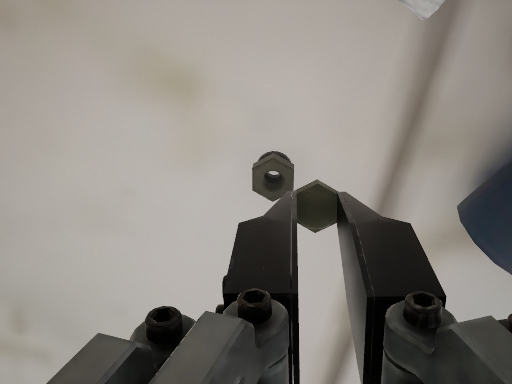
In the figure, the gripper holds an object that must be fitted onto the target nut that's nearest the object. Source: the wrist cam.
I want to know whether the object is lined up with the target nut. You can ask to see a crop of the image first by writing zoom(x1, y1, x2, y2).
zoom(210, 100, 410, 300)
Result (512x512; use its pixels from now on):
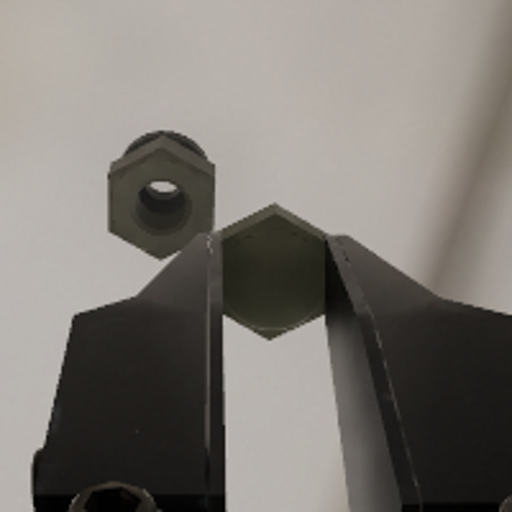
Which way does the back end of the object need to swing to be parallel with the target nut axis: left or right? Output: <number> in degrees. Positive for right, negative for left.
-1
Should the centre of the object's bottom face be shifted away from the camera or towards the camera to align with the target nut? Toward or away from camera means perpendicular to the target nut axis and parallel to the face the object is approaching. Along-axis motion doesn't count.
Away
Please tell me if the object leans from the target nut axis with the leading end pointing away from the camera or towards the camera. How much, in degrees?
Away, 1 degree
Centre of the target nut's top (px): (161, 207)
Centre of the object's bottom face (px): (270, 264)
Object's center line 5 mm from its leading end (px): (273, 282)
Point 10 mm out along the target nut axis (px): (156, 236)
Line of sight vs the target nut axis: 22 degrees
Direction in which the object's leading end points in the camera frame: [0.07, -0.36, 0.93]
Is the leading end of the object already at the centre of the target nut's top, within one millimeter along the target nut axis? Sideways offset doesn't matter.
No
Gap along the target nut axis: 24 mm
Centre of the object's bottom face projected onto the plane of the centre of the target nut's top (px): (266, 186)
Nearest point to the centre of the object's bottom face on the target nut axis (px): (148, 286)
